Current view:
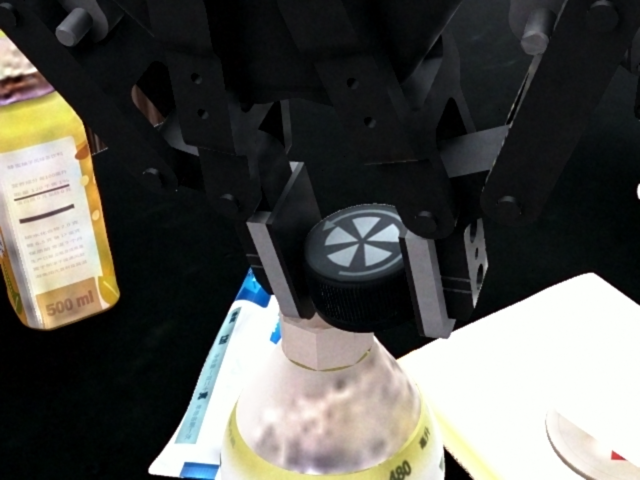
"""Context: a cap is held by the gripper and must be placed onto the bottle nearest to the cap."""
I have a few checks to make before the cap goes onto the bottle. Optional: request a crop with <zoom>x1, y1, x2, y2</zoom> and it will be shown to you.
<zoom>190, 100, 570, 480</zoom>
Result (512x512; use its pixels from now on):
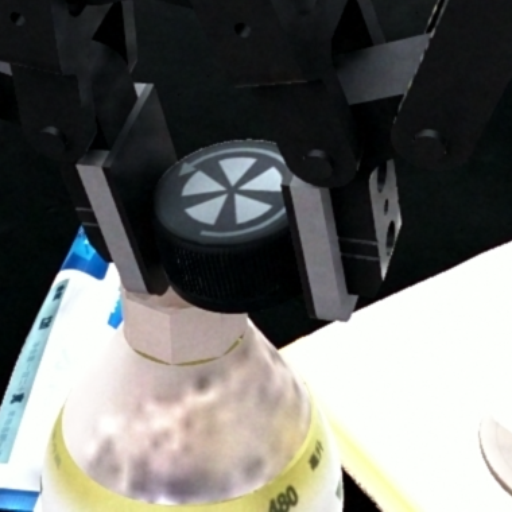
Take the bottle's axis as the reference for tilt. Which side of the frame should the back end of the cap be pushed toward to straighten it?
Right
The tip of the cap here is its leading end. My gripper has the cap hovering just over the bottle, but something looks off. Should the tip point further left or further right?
Further left.
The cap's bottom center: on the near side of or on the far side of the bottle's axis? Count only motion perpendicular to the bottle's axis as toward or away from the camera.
Near side
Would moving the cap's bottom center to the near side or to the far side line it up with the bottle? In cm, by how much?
0.62 cm to the far side
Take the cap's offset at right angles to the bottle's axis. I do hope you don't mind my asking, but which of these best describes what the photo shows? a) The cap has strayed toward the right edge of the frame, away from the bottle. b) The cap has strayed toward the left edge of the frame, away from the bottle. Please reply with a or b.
a
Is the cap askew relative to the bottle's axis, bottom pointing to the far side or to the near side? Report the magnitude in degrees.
7 deg to the far side
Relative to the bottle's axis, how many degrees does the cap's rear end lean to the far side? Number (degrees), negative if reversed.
-7
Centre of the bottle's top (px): (182, 274)
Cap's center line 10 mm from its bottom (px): (237, 215)
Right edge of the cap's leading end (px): (329, 242)
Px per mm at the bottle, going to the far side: 3.0
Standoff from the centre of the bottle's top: 0.91 cm
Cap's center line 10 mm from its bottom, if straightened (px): (245, 210)
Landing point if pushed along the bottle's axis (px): (246, 291)
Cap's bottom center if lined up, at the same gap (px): (180, 236)
